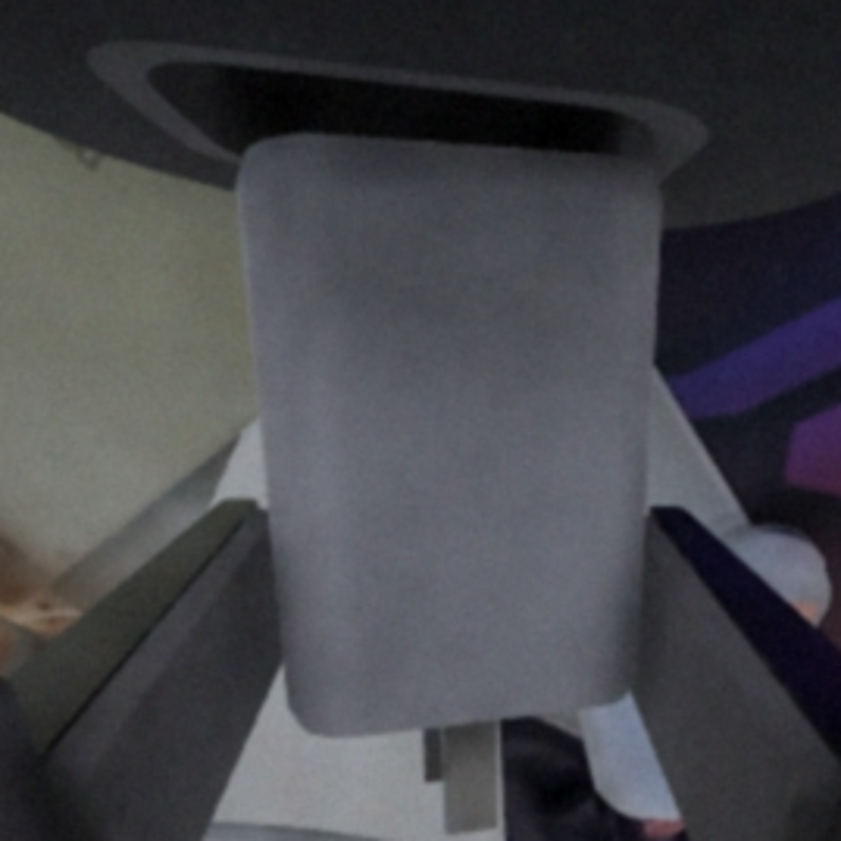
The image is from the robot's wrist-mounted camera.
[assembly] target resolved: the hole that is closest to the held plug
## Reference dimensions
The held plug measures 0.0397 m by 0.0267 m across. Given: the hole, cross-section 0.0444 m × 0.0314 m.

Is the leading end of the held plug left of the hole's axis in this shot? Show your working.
Leading end at (443, 182), hole at (412, 143)
Gap along the axis ≈ 3.1 mm
Pushed straight in, it lands at (446, 146)
Its miss has a component of 33.8 px right
Scale that way ≈ 10.17 px/mm
Offset = 33.8 / 10.17 = 3.3 mm
So: no
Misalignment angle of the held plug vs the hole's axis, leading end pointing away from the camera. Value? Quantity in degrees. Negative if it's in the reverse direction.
5
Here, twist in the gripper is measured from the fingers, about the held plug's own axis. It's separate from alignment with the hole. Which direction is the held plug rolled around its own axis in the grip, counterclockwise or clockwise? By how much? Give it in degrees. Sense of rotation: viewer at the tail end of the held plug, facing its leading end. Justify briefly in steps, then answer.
Across its leading end, its midline runs from (244, 170) to (618, 193)
Square in the fingers, that would run from (252, 186) to (634, 179)
So it's rolled about 14° clockwise
So: clockwise, 14°
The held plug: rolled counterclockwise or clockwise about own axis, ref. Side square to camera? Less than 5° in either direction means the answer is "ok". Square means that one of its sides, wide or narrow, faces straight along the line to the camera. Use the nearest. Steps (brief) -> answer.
Across its leading end, its midline runs from (244, 170) to (618, 193)
Square to the camera, that would run from (251, 185) to (633, 180)
So it's rolled about 13° clockwise
So: clockwise
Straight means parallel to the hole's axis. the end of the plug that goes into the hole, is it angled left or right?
left
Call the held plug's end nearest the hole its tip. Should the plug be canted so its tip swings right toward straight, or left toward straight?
Right
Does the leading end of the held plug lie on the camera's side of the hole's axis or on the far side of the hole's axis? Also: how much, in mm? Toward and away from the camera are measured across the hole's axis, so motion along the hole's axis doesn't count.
camera's side, 0.7 mm
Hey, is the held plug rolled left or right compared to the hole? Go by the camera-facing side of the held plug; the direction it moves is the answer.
right
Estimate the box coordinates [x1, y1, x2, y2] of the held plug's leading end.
[241, 121, 654, 222]
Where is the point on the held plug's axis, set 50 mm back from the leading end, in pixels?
(455, 653)
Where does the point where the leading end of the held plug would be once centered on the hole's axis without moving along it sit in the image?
(410, 180)
